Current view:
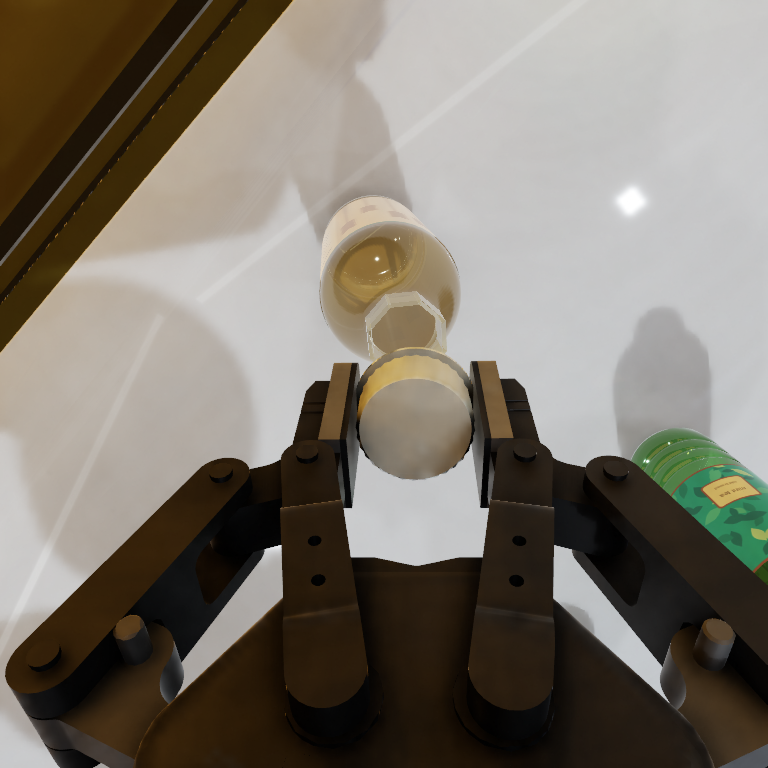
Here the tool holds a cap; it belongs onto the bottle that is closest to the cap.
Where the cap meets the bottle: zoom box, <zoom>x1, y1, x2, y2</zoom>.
<zoom>300, 300, 530, 530</zoom>
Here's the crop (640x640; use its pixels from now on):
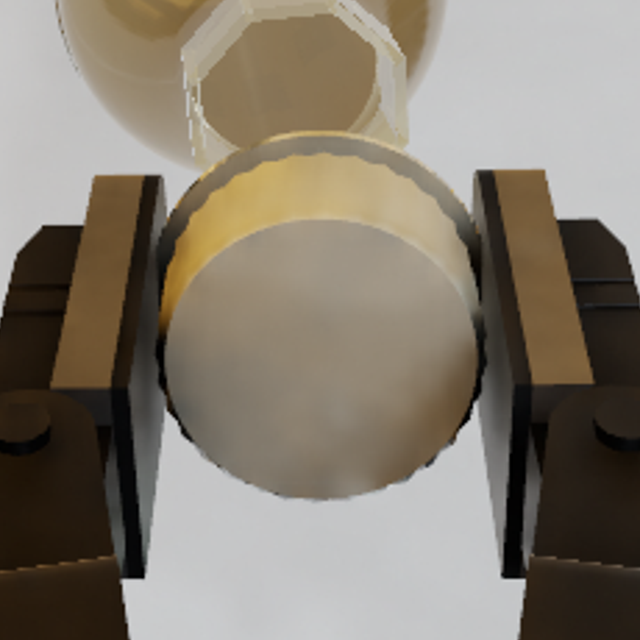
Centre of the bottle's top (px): [299, 111]
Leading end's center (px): [319, 290]
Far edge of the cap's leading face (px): [367, 432]
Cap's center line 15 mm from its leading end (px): [320, 358]
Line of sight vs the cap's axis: 24°
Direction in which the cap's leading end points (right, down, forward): [0.04, -0.38, 0.92]
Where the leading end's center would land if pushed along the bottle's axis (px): [285, 180]
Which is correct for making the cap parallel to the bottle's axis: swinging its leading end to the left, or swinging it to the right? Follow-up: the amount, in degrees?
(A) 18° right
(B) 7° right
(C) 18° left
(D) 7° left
D
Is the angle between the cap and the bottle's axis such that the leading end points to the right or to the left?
Right
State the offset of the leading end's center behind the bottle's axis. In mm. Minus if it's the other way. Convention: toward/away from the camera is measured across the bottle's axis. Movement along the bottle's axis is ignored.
7
